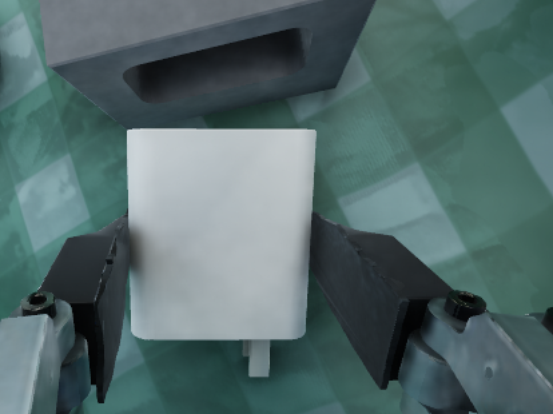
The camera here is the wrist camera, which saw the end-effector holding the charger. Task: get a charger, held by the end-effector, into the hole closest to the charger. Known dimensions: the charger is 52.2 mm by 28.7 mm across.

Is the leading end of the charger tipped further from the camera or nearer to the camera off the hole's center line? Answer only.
Nearer
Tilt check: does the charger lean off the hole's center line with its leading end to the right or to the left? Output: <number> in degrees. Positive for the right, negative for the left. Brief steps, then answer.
Leading end at (218, 131)
50 mm back along its center line: (216, 292)
If it were straight, that would be at (244, 300)
The difference has a component of 28.4 px to the left
At about 3.33 px/mm, that's 28.4 / 3.33 = 8.5 mm
Its tail end leans asin(8.5 / 50) = 10° that way, so its leading end points to the right
Final answer: 10
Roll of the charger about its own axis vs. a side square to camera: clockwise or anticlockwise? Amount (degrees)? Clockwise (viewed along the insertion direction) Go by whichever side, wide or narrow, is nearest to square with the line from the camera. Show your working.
Across its leading end, its midline runs from (130, 131) to (306, 131)
Square to the camera, that would run from (131, 131) to (308, 131)
So it's rolled about 5° clockwise
Final answer: 5° clockwise
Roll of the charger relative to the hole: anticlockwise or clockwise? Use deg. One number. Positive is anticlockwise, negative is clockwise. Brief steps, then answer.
Across its leading end, its midline runs from (130, 131) to (306, 131)
Matched to the hole, that would run from (133, 131) to (310, 130)
So it's rolled about 11° clockwise
Final answer: -11
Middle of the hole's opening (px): (217, 71)
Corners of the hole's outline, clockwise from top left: (115, 70), (315, 22), (304, 72), (146, 106)
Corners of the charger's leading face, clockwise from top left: (123, 128), (323, 128), (293, 133), (135, 133)
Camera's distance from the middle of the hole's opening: 12.8 cm
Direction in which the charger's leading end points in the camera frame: [0.00, -0.99, -0.17]
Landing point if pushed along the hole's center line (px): (209, 72)
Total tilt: 17°
